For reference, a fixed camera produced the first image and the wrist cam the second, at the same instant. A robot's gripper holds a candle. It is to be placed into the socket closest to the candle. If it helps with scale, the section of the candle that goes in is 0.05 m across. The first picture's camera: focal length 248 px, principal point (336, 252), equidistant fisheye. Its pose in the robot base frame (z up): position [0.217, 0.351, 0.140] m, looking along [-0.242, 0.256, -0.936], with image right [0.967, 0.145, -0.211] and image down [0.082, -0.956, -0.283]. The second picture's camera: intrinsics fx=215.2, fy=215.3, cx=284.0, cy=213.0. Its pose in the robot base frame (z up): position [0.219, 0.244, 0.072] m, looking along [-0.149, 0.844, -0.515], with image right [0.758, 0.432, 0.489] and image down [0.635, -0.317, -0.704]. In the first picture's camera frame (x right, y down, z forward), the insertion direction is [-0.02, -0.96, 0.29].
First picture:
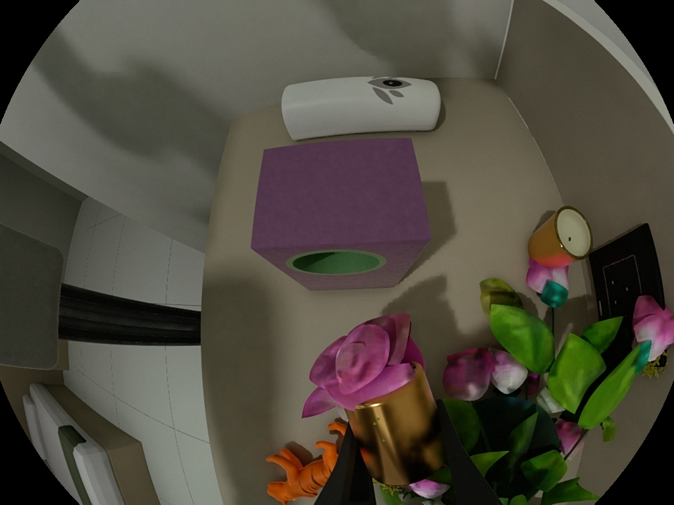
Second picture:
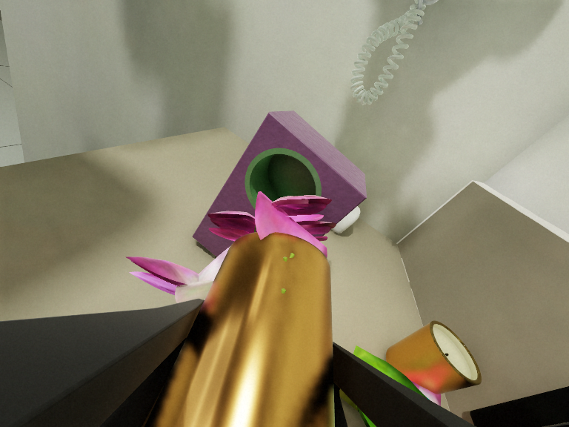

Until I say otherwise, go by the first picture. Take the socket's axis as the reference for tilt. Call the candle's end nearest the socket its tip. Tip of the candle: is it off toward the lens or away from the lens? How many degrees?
Toward the lens, 11°

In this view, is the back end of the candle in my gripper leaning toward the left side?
No

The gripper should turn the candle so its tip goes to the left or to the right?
So the tip goes to the right.

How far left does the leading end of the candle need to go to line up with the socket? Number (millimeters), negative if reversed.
23

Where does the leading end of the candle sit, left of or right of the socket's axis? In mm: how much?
right, 23 mm

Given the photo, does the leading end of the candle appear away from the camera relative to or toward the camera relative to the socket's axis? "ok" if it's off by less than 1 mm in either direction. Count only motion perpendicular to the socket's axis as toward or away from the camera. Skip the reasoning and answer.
toward

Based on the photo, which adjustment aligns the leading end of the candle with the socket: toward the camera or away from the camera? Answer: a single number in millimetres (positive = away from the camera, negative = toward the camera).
4

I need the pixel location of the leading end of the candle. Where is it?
(379, 378)

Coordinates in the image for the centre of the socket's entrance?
(336, 264)

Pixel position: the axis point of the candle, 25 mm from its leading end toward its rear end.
(392, 413)

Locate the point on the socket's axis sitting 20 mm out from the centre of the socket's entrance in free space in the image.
(336, 298)

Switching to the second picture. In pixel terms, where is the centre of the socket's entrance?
(281, 189)

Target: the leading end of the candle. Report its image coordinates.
(279, 261)

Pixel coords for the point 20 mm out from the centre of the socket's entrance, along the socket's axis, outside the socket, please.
(271, 199)

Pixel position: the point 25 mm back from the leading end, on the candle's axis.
(267, 316)

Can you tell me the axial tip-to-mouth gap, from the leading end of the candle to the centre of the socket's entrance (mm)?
65 mm

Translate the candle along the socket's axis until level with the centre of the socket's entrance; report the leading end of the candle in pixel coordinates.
(307, 206)

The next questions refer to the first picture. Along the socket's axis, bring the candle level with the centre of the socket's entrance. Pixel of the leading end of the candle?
(375, 261)

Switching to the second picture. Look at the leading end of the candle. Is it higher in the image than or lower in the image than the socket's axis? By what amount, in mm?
lower, 11 mm

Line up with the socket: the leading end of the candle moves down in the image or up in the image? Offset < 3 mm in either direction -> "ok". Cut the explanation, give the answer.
up

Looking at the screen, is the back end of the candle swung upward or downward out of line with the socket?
downward
